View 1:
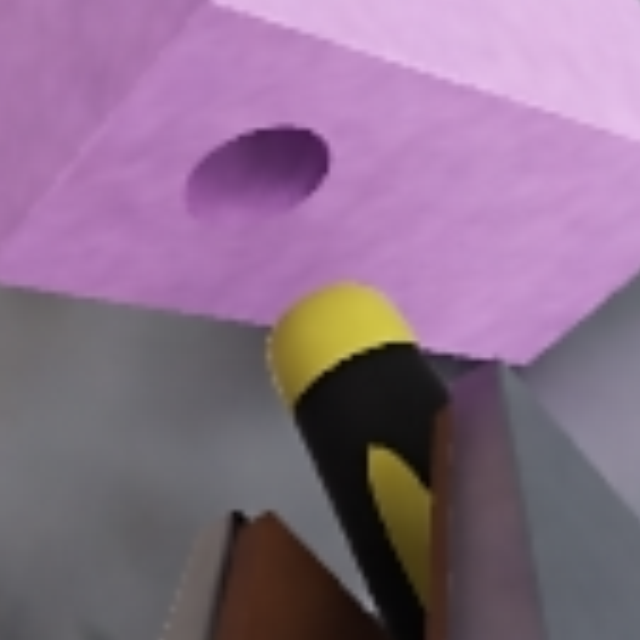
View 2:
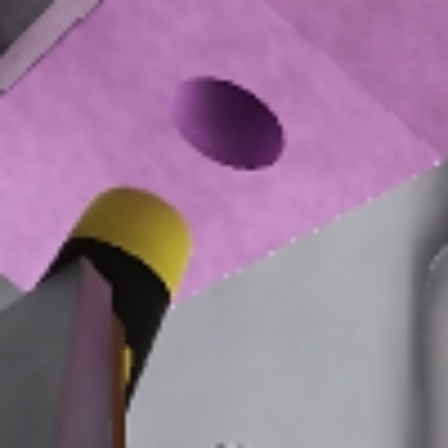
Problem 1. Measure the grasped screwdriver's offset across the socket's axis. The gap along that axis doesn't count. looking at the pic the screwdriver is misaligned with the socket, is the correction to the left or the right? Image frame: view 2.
to the right
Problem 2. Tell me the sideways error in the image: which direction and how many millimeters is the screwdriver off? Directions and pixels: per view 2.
Left, 2.9 mm
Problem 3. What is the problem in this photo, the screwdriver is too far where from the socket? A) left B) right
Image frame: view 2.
A
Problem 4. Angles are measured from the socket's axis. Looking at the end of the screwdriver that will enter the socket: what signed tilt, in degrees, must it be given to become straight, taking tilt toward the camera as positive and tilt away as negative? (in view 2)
-7°
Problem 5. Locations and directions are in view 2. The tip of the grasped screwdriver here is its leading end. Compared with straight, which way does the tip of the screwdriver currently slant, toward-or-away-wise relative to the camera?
Toward the camera
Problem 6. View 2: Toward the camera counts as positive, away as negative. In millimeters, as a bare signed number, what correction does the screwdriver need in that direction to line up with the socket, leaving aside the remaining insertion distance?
2.2
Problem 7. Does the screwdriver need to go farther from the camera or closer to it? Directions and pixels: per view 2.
Closer to the camera, by 2.2 mm.
